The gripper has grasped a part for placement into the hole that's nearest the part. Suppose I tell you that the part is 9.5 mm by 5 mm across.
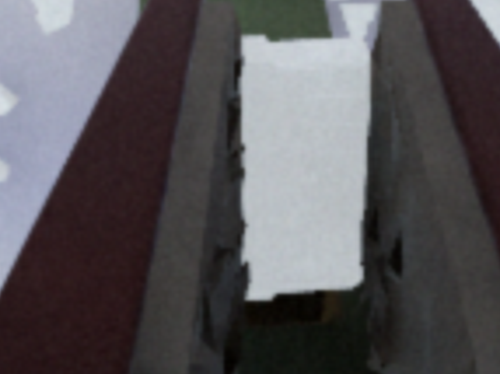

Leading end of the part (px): (300, 280)
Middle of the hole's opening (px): (270, 294)
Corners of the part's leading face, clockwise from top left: (239, 266), (352, 258), (364, 294), (245, 303)
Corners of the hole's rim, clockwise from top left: (205, 268), (329, 263), (339, 321), (208, 327)
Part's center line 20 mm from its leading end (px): (303, 51)
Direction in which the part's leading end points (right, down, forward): [0.02, 0.85, 0.52]
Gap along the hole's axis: 1.2 mm
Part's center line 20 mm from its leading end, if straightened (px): (320, 92)
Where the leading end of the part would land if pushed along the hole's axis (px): (299, 289)

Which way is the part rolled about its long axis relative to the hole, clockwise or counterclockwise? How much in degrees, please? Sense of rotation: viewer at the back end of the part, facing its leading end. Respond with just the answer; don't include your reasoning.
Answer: Counterclockwise, 1°

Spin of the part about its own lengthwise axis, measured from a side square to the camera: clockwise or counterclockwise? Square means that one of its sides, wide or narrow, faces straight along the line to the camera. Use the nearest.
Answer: Counterclockwise

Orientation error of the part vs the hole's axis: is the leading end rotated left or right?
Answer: Right

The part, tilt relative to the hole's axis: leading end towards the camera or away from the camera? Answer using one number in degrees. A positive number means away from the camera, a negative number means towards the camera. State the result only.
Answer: -15

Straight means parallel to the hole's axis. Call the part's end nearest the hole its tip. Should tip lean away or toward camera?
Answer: away

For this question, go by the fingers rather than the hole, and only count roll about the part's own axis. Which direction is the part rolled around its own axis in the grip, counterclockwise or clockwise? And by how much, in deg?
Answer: Counterclockwise, 7°

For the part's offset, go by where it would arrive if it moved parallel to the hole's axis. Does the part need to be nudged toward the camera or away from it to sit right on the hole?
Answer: Toward it

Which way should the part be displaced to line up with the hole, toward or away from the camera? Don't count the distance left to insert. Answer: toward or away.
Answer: toward
